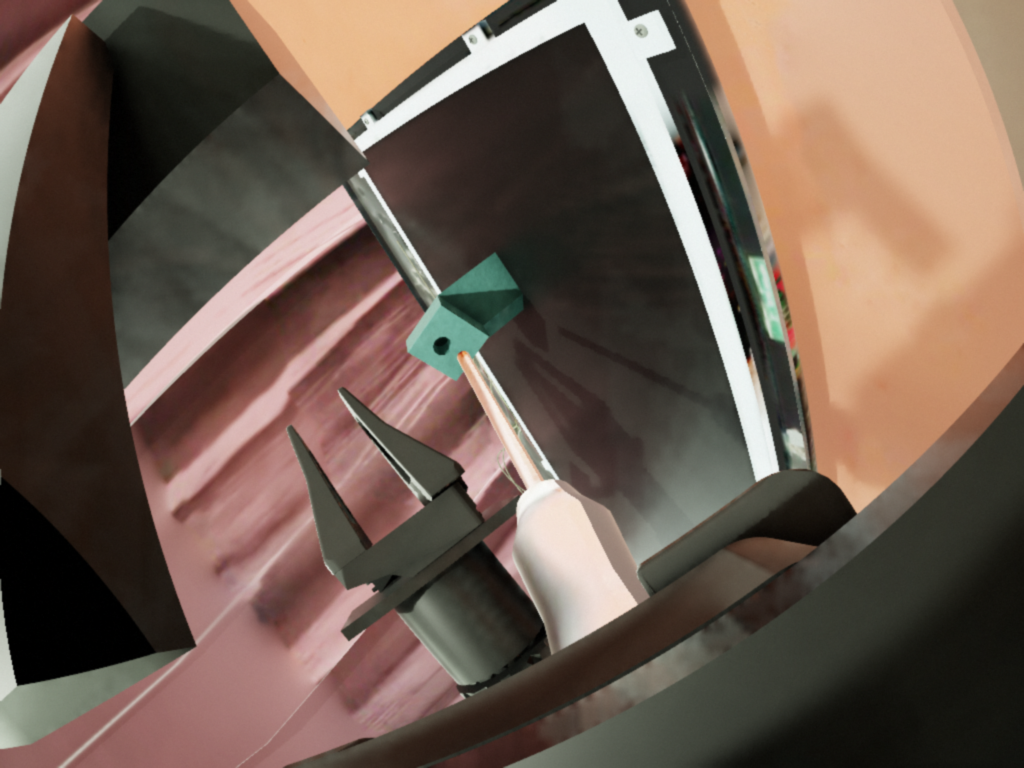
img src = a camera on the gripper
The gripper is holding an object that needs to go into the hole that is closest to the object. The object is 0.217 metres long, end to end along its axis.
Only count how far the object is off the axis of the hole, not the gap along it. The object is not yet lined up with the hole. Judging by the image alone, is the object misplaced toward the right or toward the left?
Toward the right

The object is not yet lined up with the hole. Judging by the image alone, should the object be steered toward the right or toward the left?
Toward the left

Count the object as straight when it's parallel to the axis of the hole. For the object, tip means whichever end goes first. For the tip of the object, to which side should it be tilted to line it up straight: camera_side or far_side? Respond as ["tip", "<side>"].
["tip", "far_side"]

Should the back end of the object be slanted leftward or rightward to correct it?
It should be slanted leftward.

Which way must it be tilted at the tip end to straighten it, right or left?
right

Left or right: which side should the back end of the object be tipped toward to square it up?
Left
